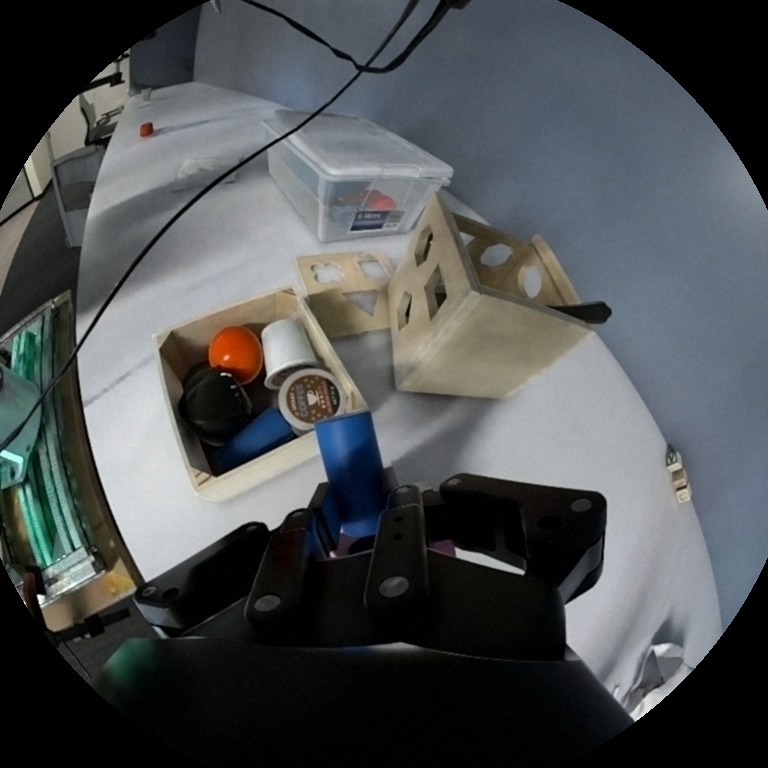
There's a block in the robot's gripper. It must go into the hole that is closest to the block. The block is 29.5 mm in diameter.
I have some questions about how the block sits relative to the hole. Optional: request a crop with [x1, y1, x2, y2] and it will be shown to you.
[280, 340, 530, 590]
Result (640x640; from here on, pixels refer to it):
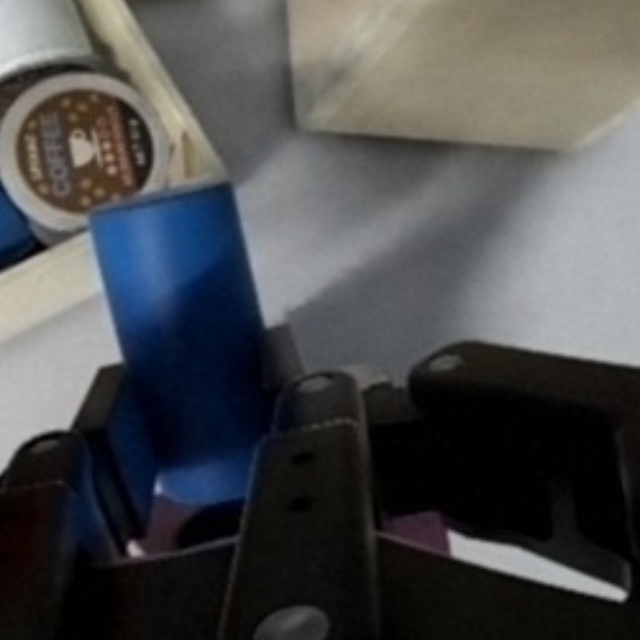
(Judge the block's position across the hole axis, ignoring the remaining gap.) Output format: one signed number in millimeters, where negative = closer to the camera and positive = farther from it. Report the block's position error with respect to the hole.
-2.2
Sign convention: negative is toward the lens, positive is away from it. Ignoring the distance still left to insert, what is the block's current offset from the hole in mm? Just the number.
-2.2
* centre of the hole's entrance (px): [245, 527]
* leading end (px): [227, 470]
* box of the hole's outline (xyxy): [177, 493, 313, 565]
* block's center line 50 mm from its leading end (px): [169, 243]
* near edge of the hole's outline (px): [255, 561]
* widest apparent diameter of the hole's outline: 139 px
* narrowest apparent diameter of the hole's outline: 66 px
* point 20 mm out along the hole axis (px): [223, 449]
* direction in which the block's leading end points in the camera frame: [0.22, 0.98, -0.01]
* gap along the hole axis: 15.9 mm
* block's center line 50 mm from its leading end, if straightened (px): [169, 244]
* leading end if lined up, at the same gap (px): [228, 466]
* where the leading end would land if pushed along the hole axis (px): [244, 532]
